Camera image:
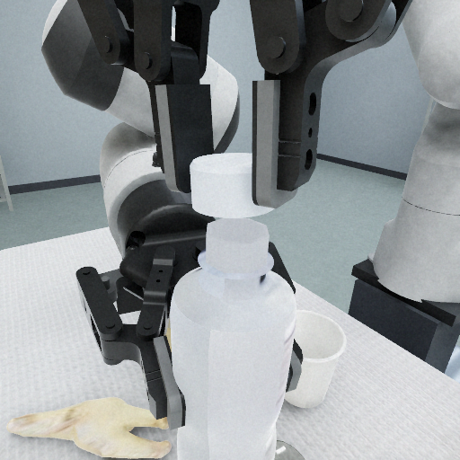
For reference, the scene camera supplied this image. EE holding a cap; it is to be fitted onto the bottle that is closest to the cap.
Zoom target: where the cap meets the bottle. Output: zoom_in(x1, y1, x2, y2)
zoom_in(180, 130, 310, 260)
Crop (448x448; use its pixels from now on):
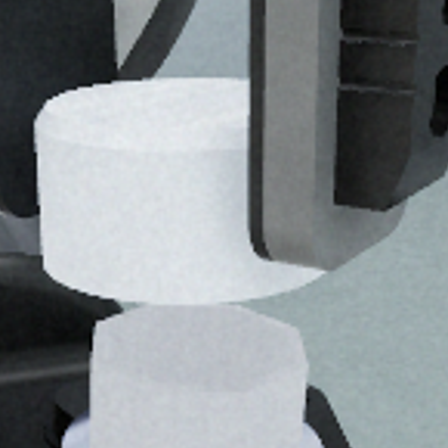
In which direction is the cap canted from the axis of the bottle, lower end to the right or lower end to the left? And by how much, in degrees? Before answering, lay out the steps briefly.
Lower end at (187, 255)
10 mm back along its center line: (185, 164)
If it were straight, that would be at (190, 165)
The difference has a component of 5.0 px to the left
At about 9.44 px/mm, that's 5.0 / 9.44 = 0.5 mm
Its back end leans asin(0.5 / 10) = 3° that way, so its lower end points to the right
Answer: right, 3°
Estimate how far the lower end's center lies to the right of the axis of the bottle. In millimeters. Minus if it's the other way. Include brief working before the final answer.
Lower end at (187, 255), bottle at (198, 342)
Gap along the axis ≈ 11.4 mm
Pushed straight on, it lands at (183, 351)
Its miss has a component of 14.7 px to the left
Scale that way ≈ 8.75 px/mm
Offset = 14.7 / 8.75 = 1.7 mm
Answer: -1.7
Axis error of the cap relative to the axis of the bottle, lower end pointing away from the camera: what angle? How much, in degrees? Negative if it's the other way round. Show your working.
Lower end at (187, 255)
10 mm back along its center line: (185, 164)
If it were straight, that would be at (190, 165)
The difference has a component of 0.8 px further from the camera
At about 2.55 px/mm, that's 0.8 / 2.55 = 0.3 mm
Its back end leans asin(0.3 / 10) = 2° that way, so its lower end points nearer to the camera
Answer: -2
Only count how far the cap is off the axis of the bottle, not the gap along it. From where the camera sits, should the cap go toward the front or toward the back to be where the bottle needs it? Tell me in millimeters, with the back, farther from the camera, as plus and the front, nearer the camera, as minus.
+2.8 mm
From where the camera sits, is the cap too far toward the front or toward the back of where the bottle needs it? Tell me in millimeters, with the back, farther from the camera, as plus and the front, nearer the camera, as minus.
-2.8 mm
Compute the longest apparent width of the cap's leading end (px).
287 px
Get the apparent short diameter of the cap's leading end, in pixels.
90 px
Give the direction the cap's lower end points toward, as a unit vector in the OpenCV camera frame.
[0.02, 0.93, 0.38]
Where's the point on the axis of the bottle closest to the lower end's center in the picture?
(202, 247)
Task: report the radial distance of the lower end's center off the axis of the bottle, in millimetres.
3.2 mm
